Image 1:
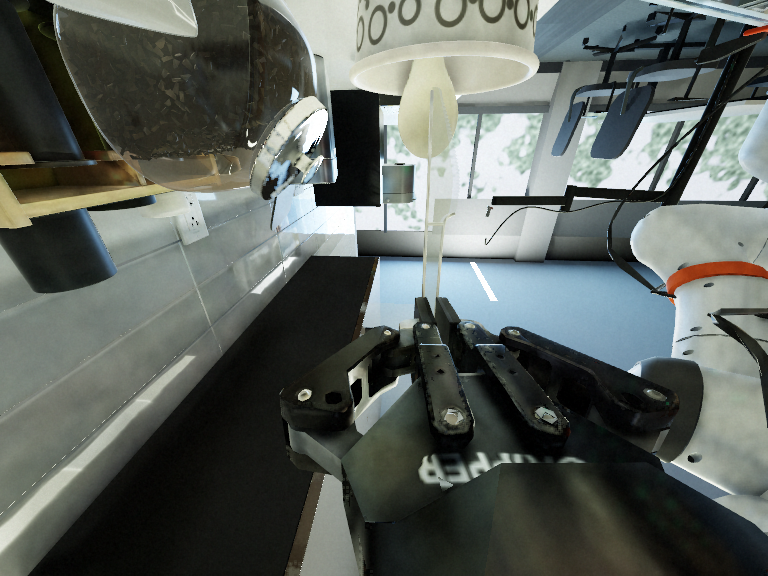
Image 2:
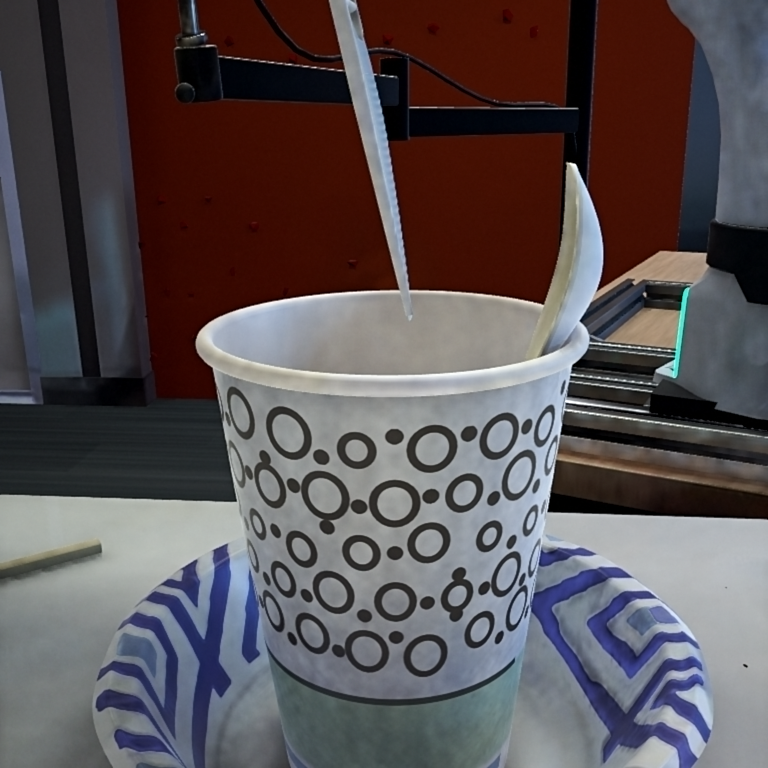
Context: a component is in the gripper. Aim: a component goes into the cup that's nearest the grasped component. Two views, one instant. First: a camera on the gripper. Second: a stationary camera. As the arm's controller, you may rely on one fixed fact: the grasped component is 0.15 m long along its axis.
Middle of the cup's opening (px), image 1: (437, 81)
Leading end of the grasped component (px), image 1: (437, 87)
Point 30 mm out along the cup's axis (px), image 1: (433, 149)
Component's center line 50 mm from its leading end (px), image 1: (431, 189)
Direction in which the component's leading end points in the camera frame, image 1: [0.01, -0.96, -0.26]
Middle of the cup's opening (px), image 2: (390, 325)
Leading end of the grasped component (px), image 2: (410, 319)
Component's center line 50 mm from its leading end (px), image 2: (359, 96)
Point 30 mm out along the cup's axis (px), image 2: (388, 193)
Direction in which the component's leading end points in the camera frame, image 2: [0.23, 0.94, 0.26]
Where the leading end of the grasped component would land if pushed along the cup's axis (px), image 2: (410, 325)
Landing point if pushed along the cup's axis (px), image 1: (437, 83)
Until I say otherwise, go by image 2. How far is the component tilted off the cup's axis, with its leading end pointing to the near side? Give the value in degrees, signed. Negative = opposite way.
1
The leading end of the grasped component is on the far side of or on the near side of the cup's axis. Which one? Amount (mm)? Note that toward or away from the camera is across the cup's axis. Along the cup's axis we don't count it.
0 mm
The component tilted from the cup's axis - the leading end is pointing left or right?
Right
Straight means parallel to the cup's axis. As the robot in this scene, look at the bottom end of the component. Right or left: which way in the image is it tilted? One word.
right
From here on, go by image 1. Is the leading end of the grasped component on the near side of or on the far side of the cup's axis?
Far side
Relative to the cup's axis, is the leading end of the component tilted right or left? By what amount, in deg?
Left, 1°
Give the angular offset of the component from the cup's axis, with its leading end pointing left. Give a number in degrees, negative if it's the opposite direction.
1
